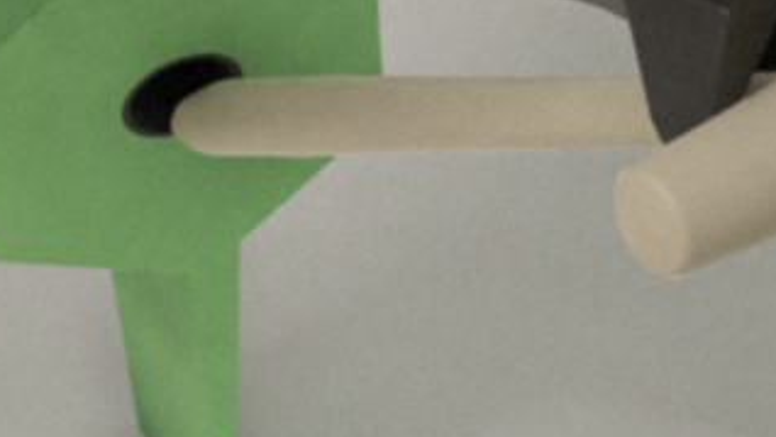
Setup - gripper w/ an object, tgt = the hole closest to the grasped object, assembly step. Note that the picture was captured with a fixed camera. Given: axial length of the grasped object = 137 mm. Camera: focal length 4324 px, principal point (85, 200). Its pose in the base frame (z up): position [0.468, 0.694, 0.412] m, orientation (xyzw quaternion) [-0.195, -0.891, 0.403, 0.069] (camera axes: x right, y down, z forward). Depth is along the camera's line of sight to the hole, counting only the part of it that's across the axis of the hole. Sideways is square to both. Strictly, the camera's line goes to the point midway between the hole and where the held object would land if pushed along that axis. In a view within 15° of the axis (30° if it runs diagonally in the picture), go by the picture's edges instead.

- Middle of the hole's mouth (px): (182, 95)
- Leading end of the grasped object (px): (199, 117)
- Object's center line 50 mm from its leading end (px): (421, 116)
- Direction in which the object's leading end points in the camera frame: [-0.44, -0.02, 0.90]
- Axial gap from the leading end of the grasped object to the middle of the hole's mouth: 4 mm
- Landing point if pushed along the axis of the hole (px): (185, 97)
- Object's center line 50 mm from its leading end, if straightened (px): (395, 389)
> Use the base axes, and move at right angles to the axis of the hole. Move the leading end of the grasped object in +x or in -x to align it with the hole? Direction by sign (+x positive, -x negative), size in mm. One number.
0
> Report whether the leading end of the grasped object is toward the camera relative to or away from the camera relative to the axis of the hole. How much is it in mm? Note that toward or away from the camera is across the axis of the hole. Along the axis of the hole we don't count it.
0 mm
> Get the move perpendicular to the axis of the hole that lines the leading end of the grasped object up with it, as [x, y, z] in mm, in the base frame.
[0.3, 0.0, 0.4]
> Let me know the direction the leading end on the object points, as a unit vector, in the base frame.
[0.15, -0.81, -0.57]
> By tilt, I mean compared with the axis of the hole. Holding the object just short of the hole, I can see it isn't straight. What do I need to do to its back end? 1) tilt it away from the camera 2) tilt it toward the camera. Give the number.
1
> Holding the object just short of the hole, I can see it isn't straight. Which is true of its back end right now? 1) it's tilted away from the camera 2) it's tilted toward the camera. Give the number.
2
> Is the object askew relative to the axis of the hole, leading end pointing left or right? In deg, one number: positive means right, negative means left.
-22
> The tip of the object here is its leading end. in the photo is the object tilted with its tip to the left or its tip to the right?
left
